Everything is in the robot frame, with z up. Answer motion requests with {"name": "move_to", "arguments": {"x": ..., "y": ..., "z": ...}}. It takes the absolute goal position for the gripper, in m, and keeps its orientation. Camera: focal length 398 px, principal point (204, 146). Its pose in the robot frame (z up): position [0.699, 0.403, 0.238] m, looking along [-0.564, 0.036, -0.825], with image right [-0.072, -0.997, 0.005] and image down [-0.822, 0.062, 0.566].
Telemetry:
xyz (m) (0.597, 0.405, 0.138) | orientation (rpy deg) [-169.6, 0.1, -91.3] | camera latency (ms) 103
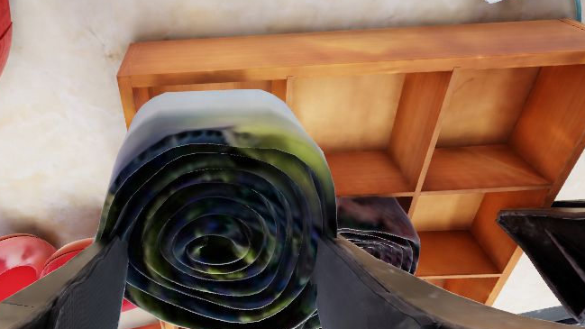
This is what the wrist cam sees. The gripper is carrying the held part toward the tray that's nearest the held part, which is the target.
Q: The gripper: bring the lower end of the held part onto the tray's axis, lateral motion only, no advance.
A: {"name": "move_to", "arguments": {"x": 0.584, "y": 0.406, "z": 0.138}}
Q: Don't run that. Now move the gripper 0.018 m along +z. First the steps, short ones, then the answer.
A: Now at (0.597, 0.405, 0.138)
Move by (0.000, 0.000, 0.018)
x: 0.597 + 0.000 = 0.597
y: 0.405 + 0.000 = 0.405
z: 0.138 + 0.018 = 0.156
=> {"name": "move_to", "arguments": {"x": 0.597, "y": 0.405, "z": 0.156}}
